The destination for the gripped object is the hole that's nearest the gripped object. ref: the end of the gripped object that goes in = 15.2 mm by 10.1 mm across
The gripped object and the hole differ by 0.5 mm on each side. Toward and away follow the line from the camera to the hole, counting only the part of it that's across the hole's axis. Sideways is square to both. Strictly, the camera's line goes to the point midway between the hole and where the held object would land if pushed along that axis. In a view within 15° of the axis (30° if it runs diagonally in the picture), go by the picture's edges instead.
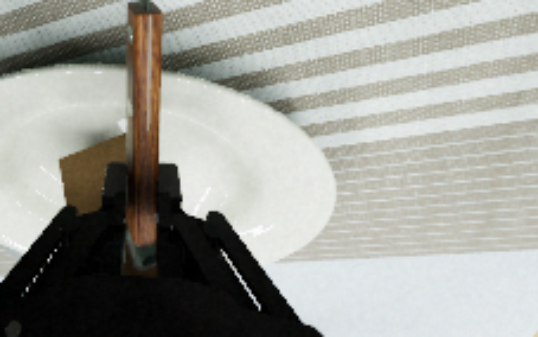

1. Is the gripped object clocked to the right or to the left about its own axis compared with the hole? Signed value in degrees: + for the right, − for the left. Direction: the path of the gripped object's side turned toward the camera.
-0.8

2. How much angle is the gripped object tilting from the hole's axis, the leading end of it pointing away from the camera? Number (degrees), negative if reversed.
-8.7

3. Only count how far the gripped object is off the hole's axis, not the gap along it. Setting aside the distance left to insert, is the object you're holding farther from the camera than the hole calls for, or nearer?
Farther

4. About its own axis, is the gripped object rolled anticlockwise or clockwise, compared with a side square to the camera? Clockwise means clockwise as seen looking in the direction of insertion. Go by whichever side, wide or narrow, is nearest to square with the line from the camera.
Anticlockwise

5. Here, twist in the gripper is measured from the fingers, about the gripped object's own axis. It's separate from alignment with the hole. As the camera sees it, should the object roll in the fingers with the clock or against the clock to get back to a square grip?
with the clock

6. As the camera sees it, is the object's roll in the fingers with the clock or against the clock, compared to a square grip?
against the clock

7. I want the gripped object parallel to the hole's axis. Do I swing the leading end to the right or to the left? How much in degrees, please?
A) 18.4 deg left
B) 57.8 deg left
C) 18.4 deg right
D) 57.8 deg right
C

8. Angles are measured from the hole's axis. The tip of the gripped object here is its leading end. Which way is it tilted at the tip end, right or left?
left
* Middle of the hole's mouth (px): (143, 244)
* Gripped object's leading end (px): (141, 234)
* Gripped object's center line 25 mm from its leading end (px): (141, 188)
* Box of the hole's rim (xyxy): [128, 224, 160, 267]
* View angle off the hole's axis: 25.0 deg
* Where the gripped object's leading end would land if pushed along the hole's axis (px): (143, 238)
